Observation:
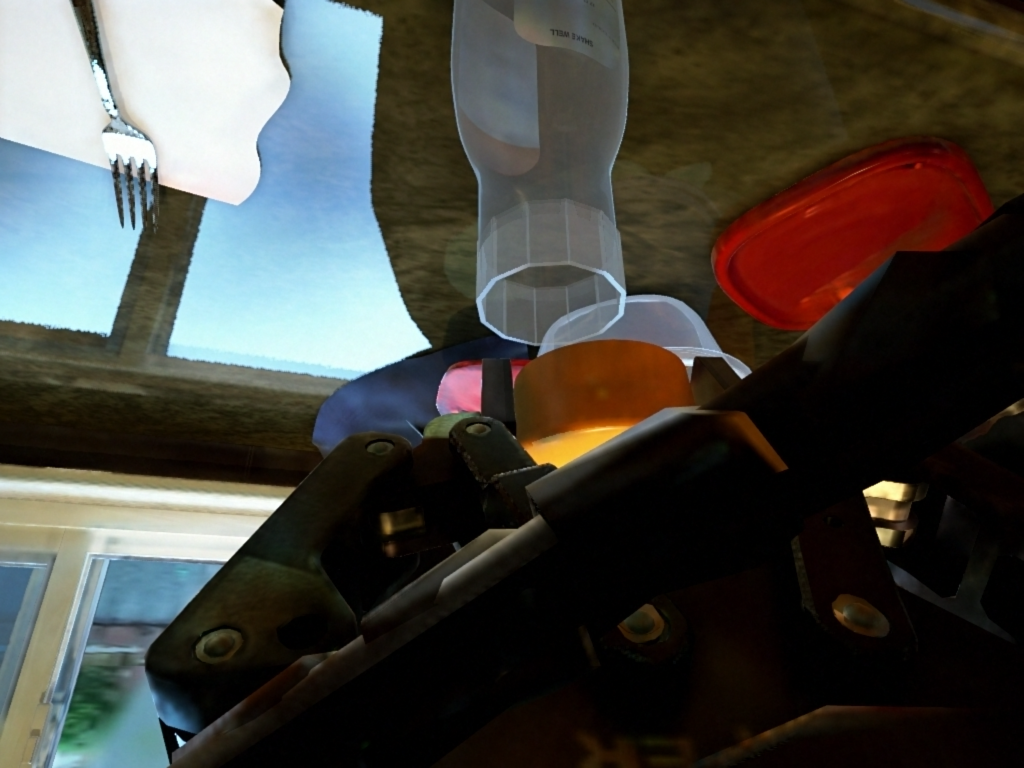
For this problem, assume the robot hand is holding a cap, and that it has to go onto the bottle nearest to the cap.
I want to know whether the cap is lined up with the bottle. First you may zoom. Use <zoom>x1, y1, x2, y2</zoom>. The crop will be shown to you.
<zoom>340, 70, 790, 520</zoom>
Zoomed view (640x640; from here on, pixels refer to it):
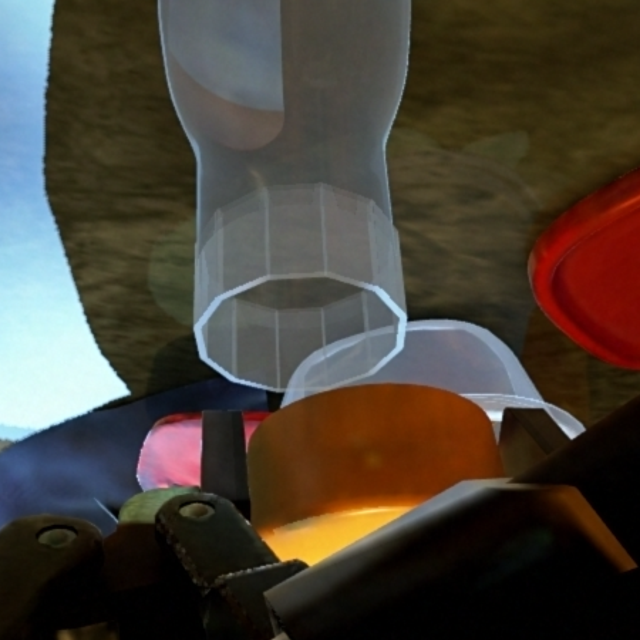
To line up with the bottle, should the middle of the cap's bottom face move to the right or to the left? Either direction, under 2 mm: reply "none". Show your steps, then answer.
Leading end at [368, 445], bottle at [300, 337]
Gap along the axis ≈ 21.1 mm
Pushed straight on, it lands at [361, 349]
Its miss has a component of 59.5 px to the right
Scale that way ≈ 5.19 px/mm
Offset = 59.5 / 5.19 = 11.5 mm
=> Left
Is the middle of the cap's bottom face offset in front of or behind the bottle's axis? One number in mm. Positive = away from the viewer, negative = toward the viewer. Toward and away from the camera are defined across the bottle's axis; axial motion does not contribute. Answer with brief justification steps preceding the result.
Leading end at [368, 445], bottle at [300, 337]
Gap along the axis ≈ 21.1 mm
Pushed straight on, it lands at [361, 349]
Its miss has a component of 16.7 px away from the viewer
Scale that way ≈ 2.86 px/mm
Offset = 16.7 / 2.86 = 5.8 mm
=> 5.8
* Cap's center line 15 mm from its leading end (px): [376, 520]
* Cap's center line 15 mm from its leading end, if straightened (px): [374, 519]
